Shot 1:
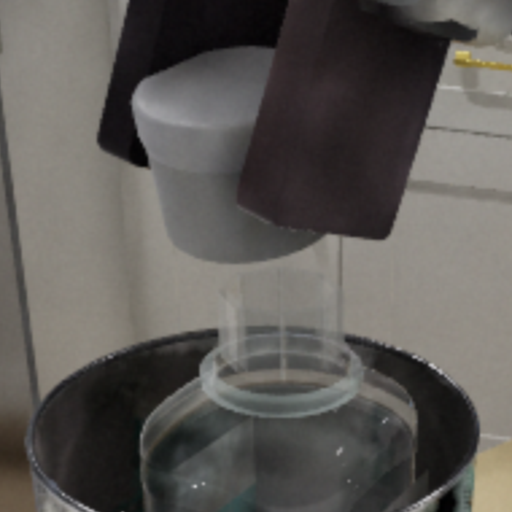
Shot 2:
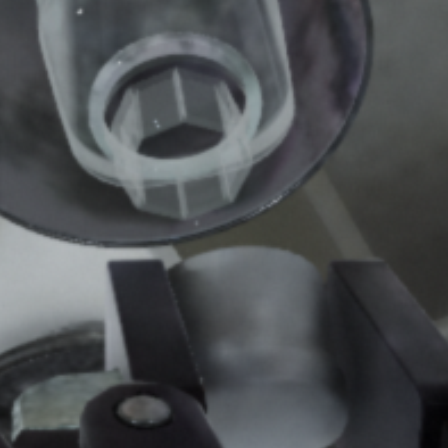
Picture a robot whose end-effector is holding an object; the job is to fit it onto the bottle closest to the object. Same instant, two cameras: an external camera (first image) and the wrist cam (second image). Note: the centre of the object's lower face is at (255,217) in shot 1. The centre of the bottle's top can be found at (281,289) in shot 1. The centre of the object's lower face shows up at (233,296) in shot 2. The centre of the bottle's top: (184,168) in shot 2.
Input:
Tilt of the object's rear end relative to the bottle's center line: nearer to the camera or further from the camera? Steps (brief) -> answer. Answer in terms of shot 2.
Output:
Leading end at (233,296)
10 mm back along its center line: (244,364)
If it were straight, that would be at (243,352)
The difference has a component of 13.4 px further from the camera
At about 5.63 px/mm, that's 13.4 / 5.63 = 2.4 mm
Its rear end leans asin(2.4 / 10) = 14° that way, so its leading end points nearer to the camera
So: further

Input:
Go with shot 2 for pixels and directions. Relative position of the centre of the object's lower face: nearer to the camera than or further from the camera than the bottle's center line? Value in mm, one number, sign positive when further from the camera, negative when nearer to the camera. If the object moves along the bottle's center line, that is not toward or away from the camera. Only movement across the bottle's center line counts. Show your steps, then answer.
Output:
Shot 2: leading end at (233,296), bottle at (184,168)
Shot 1: leading end at (255,217), bottle at (281,289)
Let g be the gap along the axis, d the offset away from shot 2's camera, and s the offset to the right in shot 2
s ≈ 3.5 mm
In shot 2 it looks 17.1 mm out along the axis: 0.63 g + 0.78 d - 0.01 s = 17.1
In shot 1 it looks 9.6 mm out along the axis: 0.92 g - 0.32 d - 0.24 s = 9.6
Solving: g = 14.8 mm, d = 10.0 mm
So: 10.0
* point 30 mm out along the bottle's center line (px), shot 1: (278,84)
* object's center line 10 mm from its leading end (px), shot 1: (240,149)
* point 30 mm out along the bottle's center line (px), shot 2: (209,330)
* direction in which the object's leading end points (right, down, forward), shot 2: [-0.05, -0.78, 0.63]
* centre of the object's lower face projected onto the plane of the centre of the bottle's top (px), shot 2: (219,221)
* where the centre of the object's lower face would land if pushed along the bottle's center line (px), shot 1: (258,318)

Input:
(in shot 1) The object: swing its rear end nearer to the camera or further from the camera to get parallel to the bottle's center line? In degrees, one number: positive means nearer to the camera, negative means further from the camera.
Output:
-10

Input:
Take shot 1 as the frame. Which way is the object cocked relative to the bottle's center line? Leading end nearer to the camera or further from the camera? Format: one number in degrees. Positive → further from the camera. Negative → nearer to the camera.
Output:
10

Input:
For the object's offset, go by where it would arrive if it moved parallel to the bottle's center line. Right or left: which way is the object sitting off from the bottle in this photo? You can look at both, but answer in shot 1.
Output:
left
